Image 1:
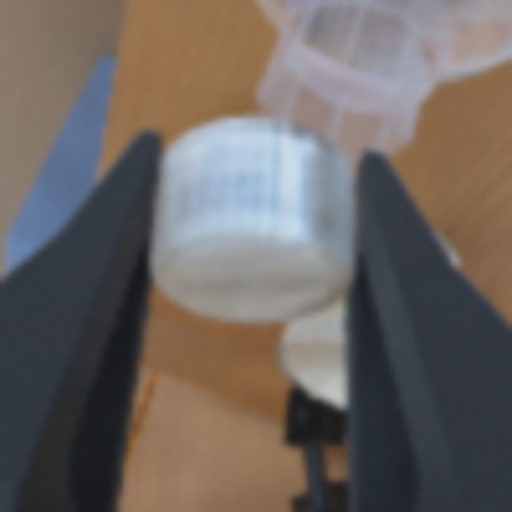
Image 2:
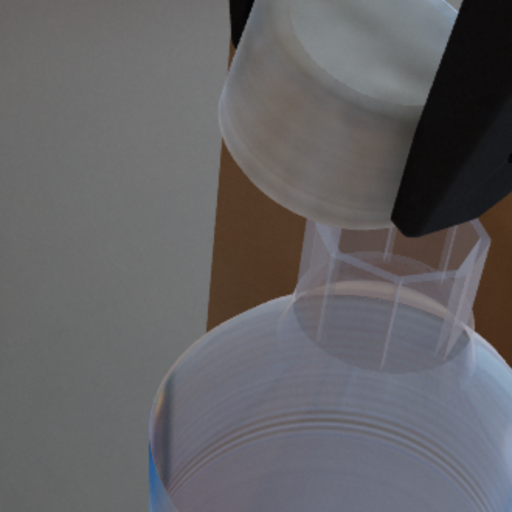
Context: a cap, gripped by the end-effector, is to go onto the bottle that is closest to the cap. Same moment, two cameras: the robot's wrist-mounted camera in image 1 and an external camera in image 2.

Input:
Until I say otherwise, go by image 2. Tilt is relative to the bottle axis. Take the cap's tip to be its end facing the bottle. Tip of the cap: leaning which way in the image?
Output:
Left

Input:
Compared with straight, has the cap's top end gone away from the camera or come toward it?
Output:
Toward

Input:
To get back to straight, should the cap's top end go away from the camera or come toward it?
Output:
Away

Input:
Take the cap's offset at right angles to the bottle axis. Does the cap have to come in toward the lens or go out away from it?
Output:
in

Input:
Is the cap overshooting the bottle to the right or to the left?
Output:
left

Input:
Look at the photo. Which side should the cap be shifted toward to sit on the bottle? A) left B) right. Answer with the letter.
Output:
B

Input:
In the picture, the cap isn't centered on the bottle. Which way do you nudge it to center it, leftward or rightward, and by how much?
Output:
Rightward, 10.2 mm
